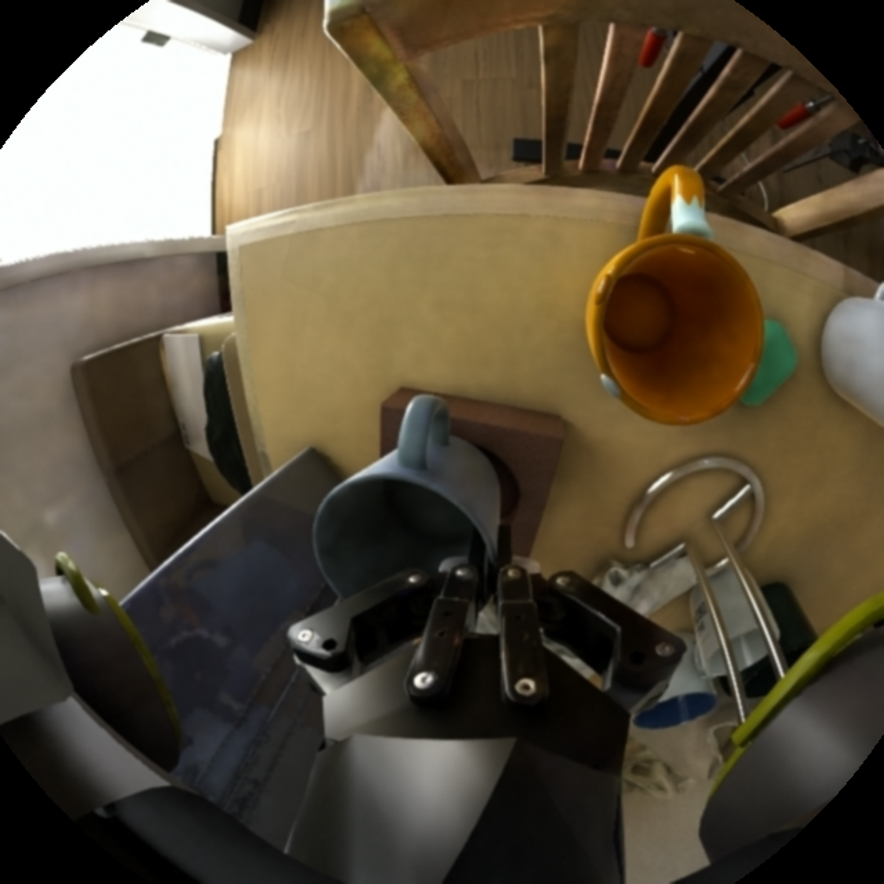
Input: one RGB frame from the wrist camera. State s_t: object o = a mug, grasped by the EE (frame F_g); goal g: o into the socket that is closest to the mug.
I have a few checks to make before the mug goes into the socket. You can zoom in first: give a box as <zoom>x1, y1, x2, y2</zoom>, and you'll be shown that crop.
<zoom>290, 360, 580, 650</zoom>
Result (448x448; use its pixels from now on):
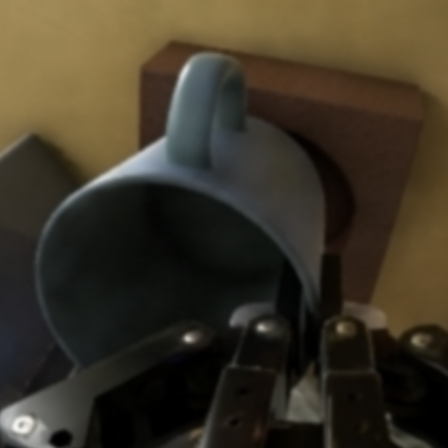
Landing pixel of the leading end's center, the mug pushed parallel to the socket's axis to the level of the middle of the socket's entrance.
[239, 187]
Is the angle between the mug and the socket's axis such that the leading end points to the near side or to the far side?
Far side
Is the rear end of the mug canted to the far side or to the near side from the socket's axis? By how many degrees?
Near side, 10 degrees
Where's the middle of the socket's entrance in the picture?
[260, 209]
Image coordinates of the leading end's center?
[233, 201]
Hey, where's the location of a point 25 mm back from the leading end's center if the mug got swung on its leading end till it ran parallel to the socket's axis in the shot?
[217, 235]
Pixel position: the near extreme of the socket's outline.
[294, 132]
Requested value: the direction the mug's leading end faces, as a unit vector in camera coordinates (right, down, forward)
[0.22, -0.26, 0.94]
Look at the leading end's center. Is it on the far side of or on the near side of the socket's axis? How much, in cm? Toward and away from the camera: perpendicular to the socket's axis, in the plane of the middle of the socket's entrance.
Near side, 0.67 cm
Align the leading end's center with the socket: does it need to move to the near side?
No
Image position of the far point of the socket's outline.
[232, 272]
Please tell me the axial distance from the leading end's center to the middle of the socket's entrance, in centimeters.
1.17 cm
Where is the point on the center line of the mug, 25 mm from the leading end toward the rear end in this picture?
[219, 225]
